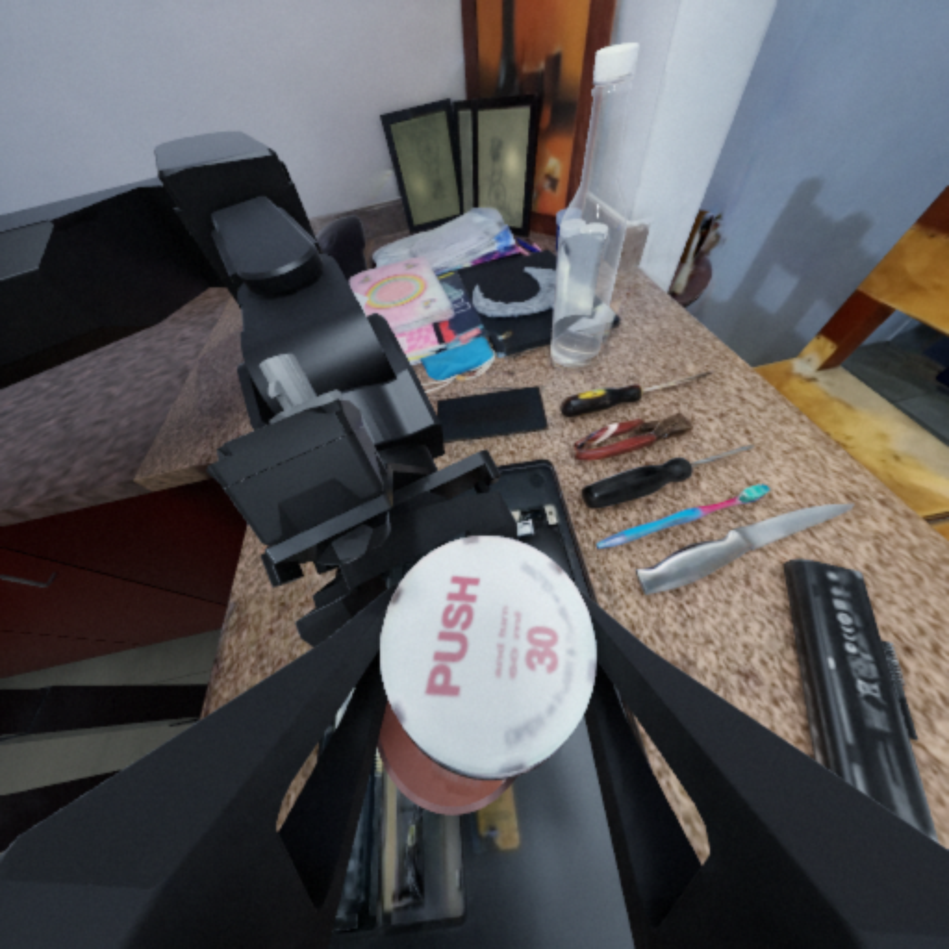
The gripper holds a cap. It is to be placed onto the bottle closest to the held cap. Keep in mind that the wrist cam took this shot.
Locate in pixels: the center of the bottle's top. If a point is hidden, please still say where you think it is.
[452, 696]
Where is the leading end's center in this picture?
[486, 641]
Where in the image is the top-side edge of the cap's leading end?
[484, 551]
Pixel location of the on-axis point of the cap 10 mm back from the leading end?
[486, 632]
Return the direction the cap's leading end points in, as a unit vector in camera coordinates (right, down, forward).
[0.02, 0.67, 0.74]
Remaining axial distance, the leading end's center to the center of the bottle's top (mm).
Hard to tell when looking along the axis: roughly 3 to 16 mm. A look from the side would settle it.
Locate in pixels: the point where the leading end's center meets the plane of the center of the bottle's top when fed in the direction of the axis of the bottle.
[489, 644]
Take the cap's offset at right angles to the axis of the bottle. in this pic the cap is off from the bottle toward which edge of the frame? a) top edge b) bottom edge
a
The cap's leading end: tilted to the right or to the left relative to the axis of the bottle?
Left
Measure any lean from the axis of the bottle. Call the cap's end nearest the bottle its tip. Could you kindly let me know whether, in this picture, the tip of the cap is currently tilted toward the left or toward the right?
The tip is tilted toward the left.
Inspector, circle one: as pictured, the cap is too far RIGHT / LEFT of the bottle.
Right
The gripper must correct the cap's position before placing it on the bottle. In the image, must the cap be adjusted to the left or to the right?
To the left
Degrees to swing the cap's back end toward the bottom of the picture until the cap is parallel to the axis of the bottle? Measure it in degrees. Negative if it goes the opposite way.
8
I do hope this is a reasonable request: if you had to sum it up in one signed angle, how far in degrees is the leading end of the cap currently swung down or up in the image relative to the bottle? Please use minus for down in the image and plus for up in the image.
-8°
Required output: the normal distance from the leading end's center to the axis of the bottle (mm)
17.6
